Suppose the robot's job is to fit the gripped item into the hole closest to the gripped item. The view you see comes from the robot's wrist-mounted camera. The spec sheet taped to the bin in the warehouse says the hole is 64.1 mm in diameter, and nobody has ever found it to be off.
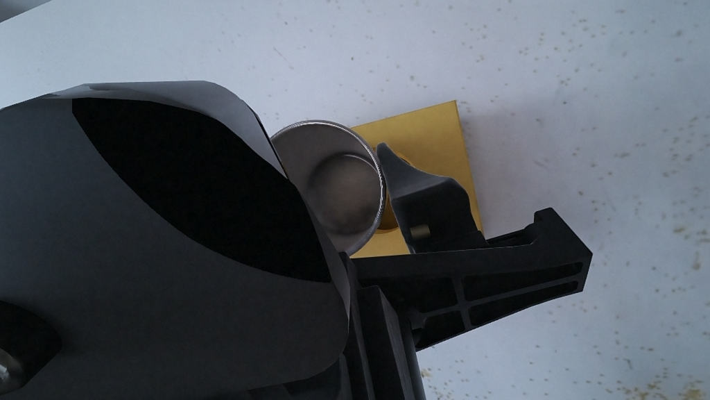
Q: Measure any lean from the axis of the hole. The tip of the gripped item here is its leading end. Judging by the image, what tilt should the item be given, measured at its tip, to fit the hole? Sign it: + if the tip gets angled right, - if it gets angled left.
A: 3.9°

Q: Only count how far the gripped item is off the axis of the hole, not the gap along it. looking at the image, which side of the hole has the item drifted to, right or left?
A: left

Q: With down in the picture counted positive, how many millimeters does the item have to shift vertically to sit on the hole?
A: -2 mm

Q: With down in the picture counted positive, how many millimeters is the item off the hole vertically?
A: 2 mm
